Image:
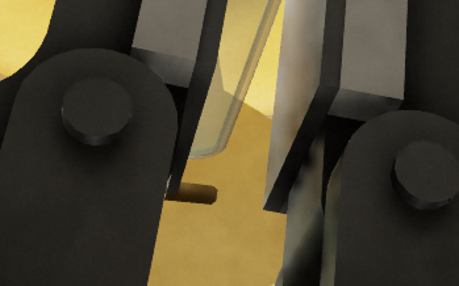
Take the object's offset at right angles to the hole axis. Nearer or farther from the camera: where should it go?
farther
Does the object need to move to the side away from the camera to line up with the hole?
Yes
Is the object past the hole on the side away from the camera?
No
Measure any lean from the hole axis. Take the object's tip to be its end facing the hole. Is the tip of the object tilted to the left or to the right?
The tip is tilted to the left.
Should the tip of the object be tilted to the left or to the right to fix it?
The tip should be tilted to the right.
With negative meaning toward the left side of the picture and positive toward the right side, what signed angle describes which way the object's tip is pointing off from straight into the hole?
-4°
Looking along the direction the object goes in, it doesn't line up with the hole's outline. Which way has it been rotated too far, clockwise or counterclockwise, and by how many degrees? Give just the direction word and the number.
counterclockwise 4
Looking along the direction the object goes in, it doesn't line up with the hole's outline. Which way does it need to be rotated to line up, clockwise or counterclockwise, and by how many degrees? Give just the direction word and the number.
clockwise 4
